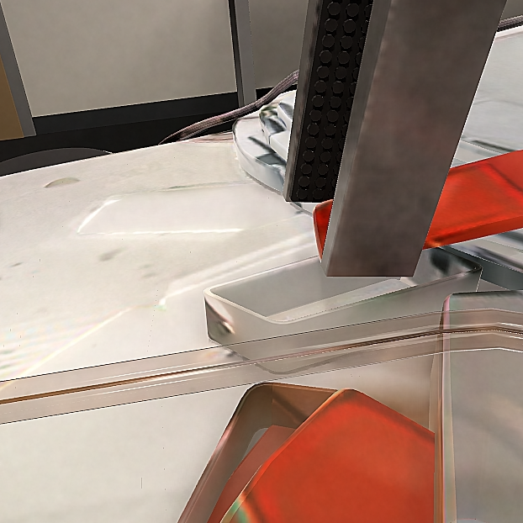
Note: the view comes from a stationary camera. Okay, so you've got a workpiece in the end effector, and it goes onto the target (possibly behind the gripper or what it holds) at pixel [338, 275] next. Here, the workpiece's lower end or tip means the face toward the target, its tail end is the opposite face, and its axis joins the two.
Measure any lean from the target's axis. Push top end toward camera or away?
away
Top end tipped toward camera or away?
toward
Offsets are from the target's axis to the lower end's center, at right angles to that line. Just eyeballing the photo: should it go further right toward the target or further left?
It should go further left.
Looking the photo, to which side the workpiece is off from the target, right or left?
Right
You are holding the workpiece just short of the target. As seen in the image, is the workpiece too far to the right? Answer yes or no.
Yes
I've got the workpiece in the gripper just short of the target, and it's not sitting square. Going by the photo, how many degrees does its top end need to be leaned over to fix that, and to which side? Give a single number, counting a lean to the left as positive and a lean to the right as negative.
-6°
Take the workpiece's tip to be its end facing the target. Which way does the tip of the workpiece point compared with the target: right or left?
Right
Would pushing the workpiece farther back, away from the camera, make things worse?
Yes
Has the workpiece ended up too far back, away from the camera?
Yes
